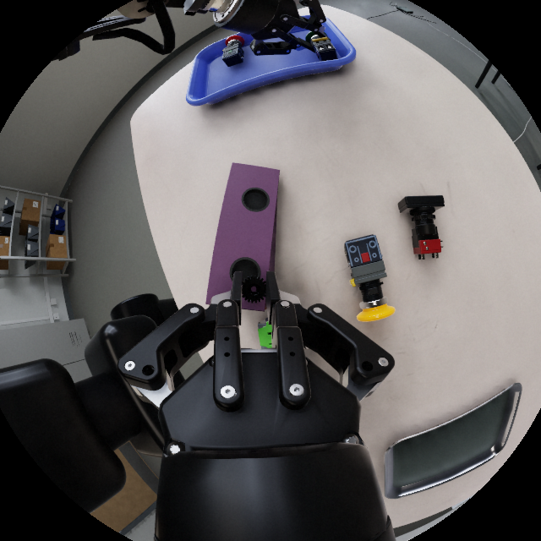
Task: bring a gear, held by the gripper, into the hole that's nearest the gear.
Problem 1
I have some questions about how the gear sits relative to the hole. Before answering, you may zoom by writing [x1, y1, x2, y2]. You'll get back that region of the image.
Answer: [190, 230, 290, 330]
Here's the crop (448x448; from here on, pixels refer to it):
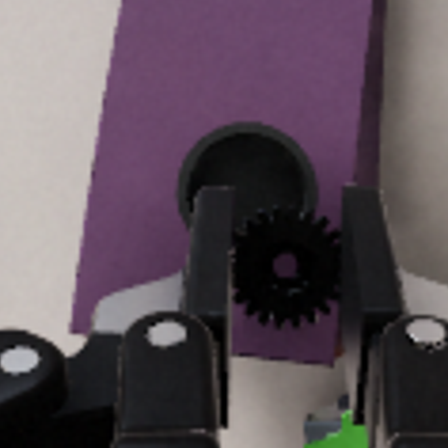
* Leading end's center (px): (284, 264)
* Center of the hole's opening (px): (247, 191)
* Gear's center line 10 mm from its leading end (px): (286, 266)
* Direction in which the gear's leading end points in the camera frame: [-0.12, 0.05, 0.99]
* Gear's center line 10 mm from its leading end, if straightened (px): (289, 259)
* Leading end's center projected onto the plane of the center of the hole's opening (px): (277, 271)
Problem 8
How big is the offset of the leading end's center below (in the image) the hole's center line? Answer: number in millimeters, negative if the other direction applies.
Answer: +16.1
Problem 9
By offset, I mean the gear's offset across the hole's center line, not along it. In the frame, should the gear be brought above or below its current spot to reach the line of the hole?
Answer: Above
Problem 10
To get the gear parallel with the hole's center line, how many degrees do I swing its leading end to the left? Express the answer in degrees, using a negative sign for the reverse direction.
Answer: +3
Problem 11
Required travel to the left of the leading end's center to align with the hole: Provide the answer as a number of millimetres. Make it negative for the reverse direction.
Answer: +6.2
